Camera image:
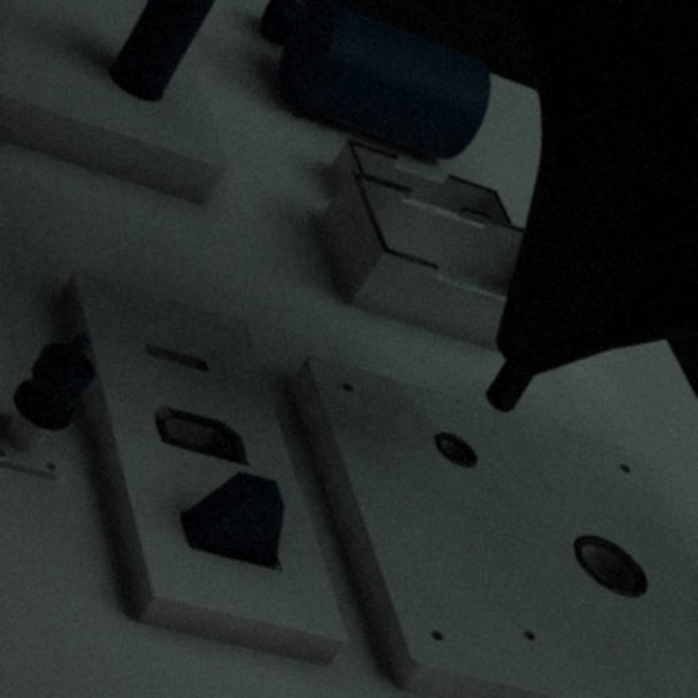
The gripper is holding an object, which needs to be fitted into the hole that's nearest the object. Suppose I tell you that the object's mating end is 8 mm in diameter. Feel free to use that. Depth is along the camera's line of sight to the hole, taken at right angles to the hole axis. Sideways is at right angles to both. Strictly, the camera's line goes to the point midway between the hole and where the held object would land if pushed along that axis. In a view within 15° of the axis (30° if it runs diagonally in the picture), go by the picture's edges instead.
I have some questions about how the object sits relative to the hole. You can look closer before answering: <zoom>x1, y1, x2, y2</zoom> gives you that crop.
<zoom>350, 350, 540, 540</zoom>
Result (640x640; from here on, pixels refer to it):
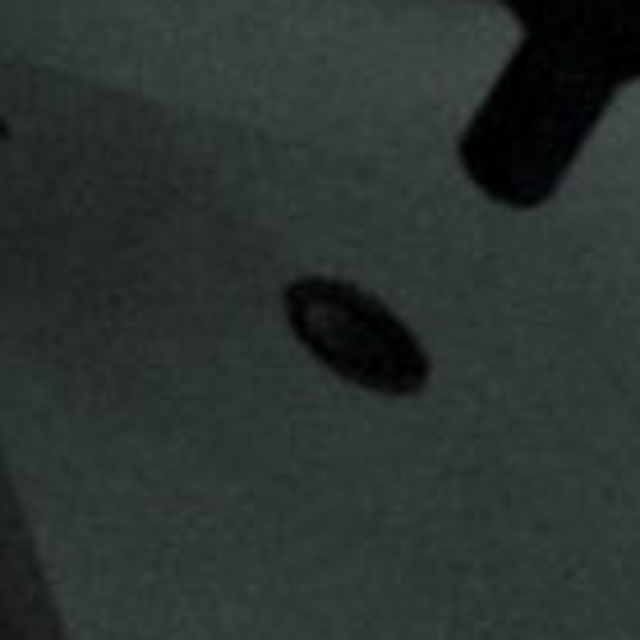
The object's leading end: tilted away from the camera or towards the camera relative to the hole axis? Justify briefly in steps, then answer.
If it were straight, the object would be seen about 63° from end-on
It's seen about 53° from end-on
Its back end leans 63 - 53 = 10° towards the camera, so its leading end points away from the camera
So: Away
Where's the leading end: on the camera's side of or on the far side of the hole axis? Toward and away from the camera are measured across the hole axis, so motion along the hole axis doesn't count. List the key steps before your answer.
Leading end at [503, 171], hole at [356, 334]
Gap along the axis ≈ 20.1 mm
Pushed straight in, it lands at [368, 364]
Its miss has a component of 17.6 px towards the camera
Scale that way ≈ 6.23 px/mm
Offset = 17.6 / 6.23 = 2.8 mm
So: Camera's side
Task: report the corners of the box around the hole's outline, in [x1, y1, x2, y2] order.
[305, 294, 405, 374]
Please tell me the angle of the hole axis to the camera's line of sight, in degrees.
62
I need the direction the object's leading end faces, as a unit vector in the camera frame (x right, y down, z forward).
[-0.39, 0.69, 0.61]
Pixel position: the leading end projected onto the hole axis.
[489, 141]
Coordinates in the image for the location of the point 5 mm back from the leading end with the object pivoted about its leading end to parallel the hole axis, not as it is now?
[537, 122]
